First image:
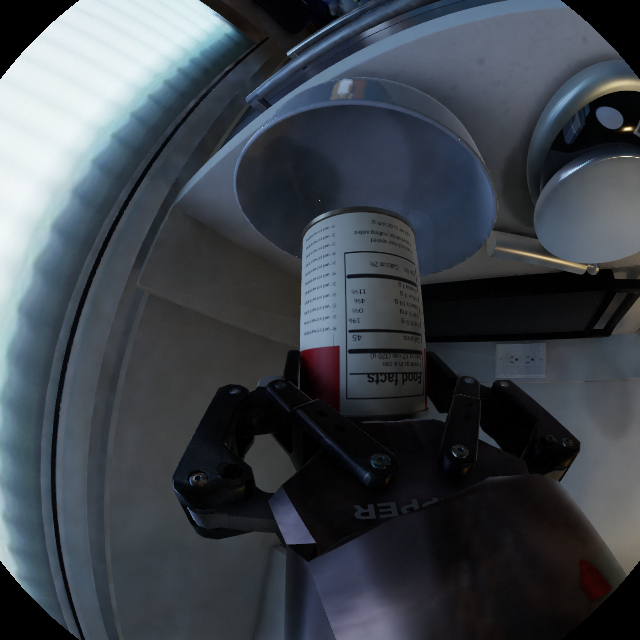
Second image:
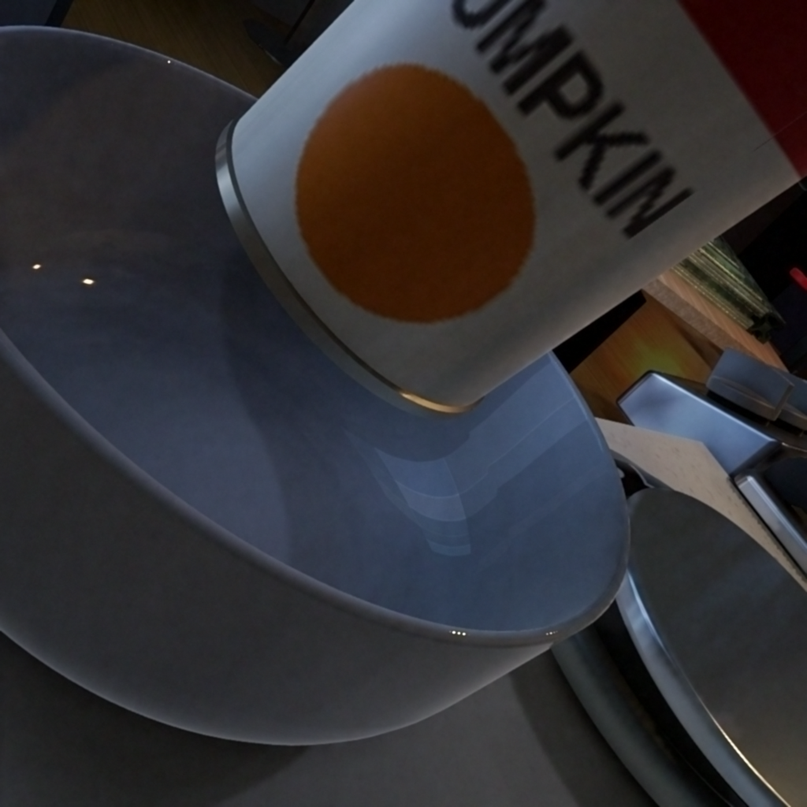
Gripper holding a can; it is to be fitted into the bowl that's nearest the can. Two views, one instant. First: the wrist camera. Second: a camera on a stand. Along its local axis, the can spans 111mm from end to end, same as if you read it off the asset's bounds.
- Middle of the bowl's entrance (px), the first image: [362, 218]
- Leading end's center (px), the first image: [358, 239]
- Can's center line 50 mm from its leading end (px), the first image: [361, 311]
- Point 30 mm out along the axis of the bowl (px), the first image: [356, 255]
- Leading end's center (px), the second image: [361, 264]
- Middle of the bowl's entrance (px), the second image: [333, 294]
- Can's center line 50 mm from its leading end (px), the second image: [554, 103]
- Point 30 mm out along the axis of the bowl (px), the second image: [415, 190]
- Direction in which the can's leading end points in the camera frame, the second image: [-0.73, 0.52, 0.45]
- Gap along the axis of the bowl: 12.7 mm
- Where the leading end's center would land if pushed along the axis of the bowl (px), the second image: [327, 307]
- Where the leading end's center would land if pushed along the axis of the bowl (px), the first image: [360, 225]

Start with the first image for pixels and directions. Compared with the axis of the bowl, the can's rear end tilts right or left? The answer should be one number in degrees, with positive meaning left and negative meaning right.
-10.0

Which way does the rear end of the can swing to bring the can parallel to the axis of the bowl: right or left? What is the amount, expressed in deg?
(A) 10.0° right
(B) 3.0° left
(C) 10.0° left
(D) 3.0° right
C

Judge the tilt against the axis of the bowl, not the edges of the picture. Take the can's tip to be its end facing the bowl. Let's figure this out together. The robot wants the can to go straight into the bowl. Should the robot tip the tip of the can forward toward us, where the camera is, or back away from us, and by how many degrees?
Back away from us, 3.9 degrees.

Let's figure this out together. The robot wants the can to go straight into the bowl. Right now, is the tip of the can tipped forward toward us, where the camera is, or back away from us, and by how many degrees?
Forward toward us, 3.9 degrees.

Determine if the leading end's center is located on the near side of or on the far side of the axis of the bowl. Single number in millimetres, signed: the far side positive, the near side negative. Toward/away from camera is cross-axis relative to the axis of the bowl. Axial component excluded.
7.5

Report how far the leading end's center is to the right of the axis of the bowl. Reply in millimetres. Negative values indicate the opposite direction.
-0.3

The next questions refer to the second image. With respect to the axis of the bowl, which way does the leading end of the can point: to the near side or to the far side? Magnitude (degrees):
Far side, 2.5°

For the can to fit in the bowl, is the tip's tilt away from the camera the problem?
Yes
